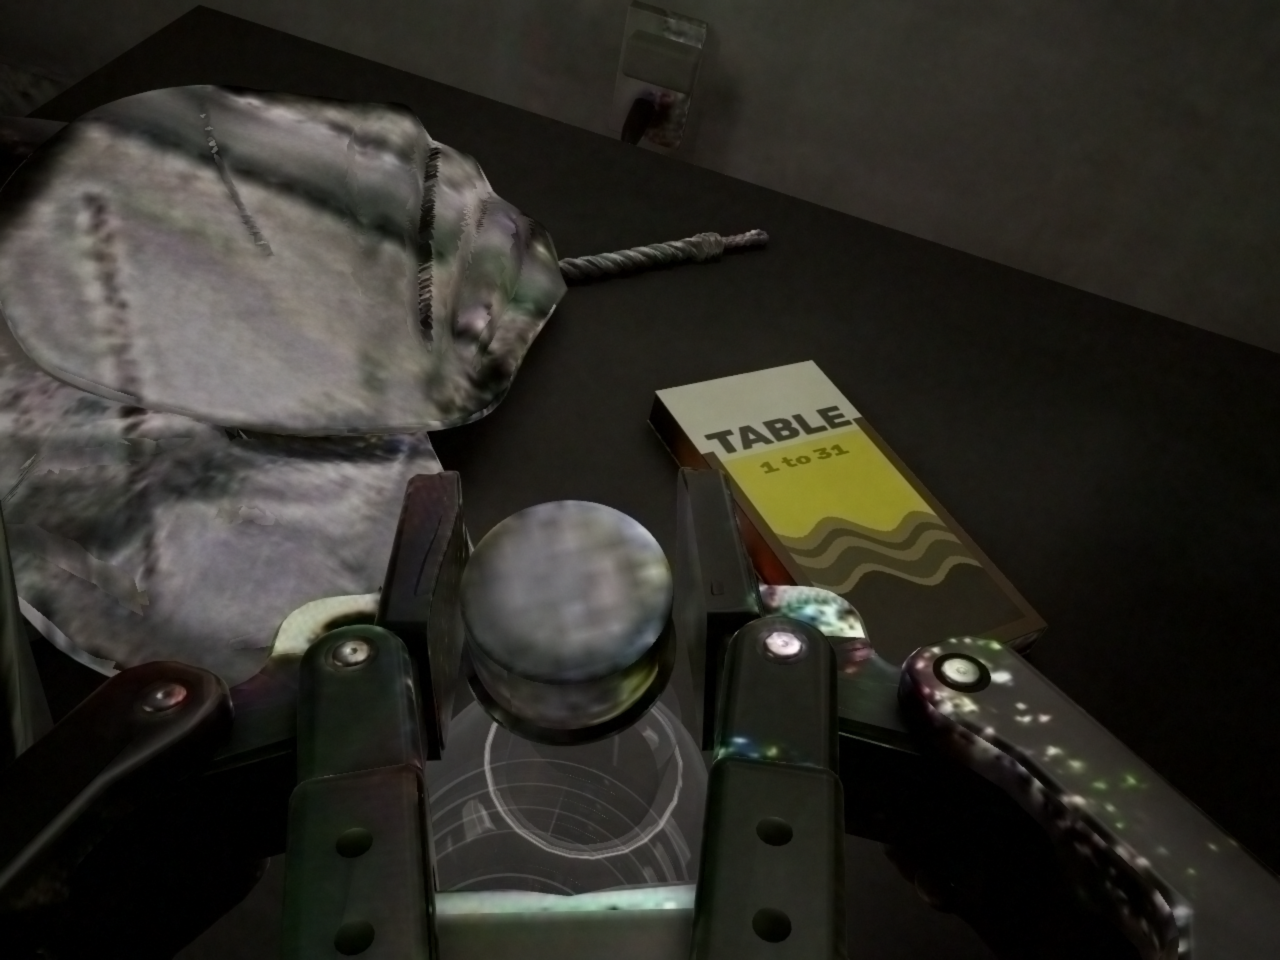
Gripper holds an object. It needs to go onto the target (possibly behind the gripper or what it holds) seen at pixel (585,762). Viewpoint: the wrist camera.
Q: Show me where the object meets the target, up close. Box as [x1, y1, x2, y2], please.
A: [250, 400, 810, 960]
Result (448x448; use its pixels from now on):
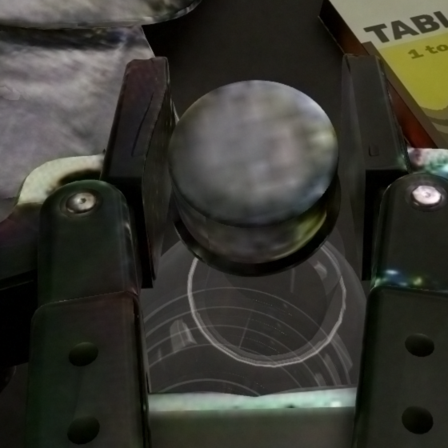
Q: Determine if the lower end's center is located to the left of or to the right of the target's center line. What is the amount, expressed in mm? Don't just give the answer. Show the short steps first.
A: Lower end at [255, 197], target at [268, 290]
Gap along the axis ≈ 24.4 mm
Pushed straight on, it lands at [238, 266]
Its miss has a component of 35.0 px to the left
Scale that way ≈ 4.84 px/mm
Offset = 35.0 / 4.84 = 7.2 mm
Answer: Left, 7.2 mm
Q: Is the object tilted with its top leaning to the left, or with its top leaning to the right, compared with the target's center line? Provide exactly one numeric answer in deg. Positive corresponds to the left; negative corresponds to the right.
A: 8
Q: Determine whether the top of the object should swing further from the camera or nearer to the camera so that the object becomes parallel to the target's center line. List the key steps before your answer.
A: Lower end at [255, 197]
10 mm back along its center line: [253, 171]
If it were straight, that would be at [263, 164]
The difference has a component of 8.2 px nearer to the camera
At about 4.36 px/mm, that's 8.2 / 4.36 = 1.9 mm
Its top leans asin(1.9 / 10) = 11° that way, so its lower end points further from the camera
Answer: Further
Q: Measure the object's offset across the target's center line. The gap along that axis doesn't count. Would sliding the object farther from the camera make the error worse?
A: Yes
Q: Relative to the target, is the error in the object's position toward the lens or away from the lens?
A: Away from the lens
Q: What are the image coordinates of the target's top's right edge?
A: [355, 314]
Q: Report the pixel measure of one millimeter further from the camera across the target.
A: 4.3
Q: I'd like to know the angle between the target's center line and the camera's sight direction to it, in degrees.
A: 32 degrees
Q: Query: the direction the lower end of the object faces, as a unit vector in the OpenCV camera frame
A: [-0.02, 0.59, 0.80]
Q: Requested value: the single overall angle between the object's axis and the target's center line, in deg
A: 13 degrees
